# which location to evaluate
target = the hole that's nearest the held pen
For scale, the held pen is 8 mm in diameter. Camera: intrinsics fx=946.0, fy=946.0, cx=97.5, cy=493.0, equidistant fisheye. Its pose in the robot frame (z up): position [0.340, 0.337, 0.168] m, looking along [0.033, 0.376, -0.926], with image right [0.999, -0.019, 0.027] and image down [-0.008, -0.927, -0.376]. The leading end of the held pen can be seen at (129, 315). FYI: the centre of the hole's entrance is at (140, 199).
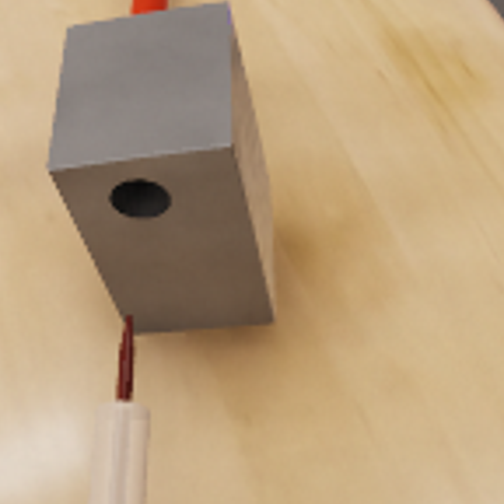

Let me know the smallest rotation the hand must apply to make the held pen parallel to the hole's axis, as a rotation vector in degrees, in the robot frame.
[-5, 0, 0]
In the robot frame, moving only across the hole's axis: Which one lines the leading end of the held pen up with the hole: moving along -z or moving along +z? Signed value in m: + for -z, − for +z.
-0.0066
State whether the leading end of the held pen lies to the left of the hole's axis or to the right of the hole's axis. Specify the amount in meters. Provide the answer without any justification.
0.0006 m left
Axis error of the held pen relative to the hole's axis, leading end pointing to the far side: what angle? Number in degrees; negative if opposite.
-5
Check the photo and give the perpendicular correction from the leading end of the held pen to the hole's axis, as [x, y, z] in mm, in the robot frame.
[0.4, 0.0, 6.6]
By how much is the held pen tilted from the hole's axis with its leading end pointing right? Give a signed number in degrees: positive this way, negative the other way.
0
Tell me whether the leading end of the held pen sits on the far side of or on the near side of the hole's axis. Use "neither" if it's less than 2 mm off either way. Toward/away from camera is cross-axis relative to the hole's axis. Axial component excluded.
far side
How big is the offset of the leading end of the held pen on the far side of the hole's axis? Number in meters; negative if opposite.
0.0066
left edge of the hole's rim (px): (109, 197)
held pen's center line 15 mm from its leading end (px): (123, 405)
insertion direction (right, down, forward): [0.07, -0.92, 0.38]
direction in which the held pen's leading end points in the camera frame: [0.07, -0.95, 0.30]
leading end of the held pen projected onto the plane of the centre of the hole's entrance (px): (135, 225)
